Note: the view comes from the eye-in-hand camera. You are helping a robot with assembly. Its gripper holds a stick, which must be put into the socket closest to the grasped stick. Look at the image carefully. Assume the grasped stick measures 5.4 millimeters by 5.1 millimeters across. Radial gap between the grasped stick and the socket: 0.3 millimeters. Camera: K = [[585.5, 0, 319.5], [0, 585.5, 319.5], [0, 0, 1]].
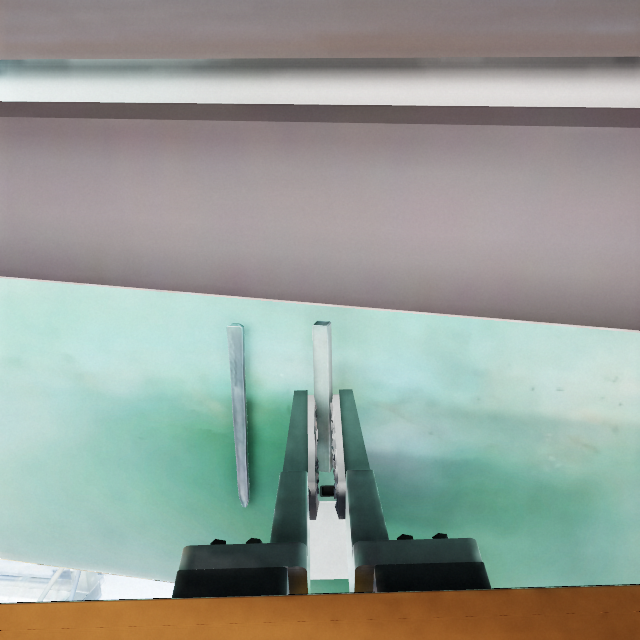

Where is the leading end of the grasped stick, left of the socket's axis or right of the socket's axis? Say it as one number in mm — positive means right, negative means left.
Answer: -1.6

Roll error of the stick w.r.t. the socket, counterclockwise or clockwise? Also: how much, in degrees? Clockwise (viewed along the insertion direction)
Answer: Hard to tell from this view: probably between 27 deg clockwise and 1 deg counterclockwise. A closer look or another angle would help.

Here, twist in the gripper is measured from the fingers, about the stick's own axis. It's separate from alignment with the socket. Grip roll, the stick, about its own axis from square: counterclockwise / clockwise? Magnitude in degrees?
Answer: Can't tell exactly from this view: somewhere between 22 deg clockwise and 6 deg counterclockwise. I'd look again from closer, or from another side.

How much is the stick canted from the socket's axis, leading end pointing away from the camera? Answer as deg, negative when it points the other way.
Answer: 3

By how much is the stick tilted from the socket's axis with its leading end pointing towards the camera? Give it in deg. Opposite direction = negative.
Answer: -3
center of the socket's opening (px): (330, 490)
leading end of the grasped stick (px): (325, 468)
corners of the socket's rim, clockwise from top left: (321, 486), (338, 486), (338, 495), (321, 495)
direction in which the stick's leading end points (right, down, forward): [0.02, 0.95, 0.30]
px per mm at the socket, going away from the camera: 1.5
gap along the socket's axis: 8.9 mm
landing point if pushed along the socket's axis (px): (325, 491)
